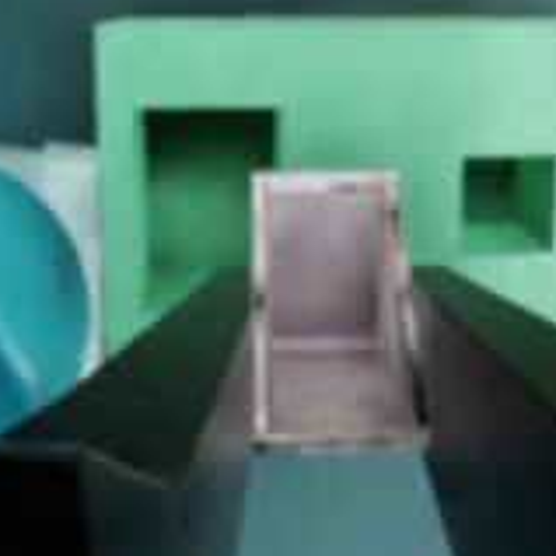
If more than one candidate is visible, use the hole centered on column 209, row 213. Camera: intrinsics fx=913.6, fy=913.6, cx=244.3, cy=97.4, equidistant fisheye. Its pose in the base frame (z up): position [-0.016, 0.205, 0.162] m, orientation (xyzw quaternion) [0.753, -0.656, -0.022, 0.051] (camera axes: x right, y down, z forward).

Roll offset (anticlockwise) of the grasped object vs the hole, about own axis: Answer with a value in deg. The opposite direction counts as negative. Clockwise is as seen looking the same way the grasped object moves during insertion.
0
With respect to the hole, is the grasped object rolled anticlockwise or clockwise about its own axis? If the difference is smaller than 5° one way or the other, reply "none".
none
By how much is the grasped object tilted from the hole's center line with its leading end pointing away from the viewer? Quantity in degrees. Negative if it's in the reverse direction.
+4
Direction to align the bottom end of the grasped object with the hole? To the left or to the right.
left
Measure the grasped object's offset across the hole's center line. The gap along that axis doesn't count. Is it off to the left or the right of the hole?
right
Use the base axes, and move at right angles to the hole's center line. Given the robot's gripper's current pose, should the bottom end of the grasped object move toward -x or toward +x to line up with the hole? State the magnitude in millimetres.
+x, 4.7 mm
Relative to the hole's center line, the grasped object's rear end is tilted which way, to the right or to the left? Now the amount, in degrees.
left, 2°
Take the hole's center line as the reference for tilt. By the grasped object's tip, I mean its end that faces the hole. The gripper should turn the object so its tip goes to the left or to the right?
So the tip goes to the left.
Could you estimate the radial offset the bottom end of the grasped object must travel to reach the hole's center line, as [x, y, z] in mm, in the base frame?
[4.7, 15.7, 0.0]
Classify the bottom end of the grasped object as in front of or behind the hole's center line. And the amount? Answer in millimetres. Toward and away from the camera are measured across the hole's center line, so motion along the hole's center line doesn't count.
behind, 9.8 mm
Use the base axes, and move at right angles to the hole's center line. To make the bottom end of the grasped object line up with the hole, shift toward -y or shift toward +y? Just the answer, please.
+y
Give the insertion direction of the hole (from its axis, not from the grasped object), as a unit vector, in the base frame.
[0.00, 0.00, -1.00]
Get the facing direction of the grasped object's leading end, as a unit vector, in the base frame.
[-0.06, -0.05, -1.00]
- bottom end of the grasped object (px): (322, 268)
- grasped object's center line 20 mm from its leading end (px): (335, 309)
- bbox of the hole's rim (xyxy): [132, 106, 284, 314]
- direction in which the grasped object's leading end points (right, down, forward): [0.01, -0.04, 1.00]
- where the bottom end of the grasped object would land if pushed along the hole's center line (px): (319, 261)
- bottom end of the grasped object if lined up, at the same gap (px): (209, 219)
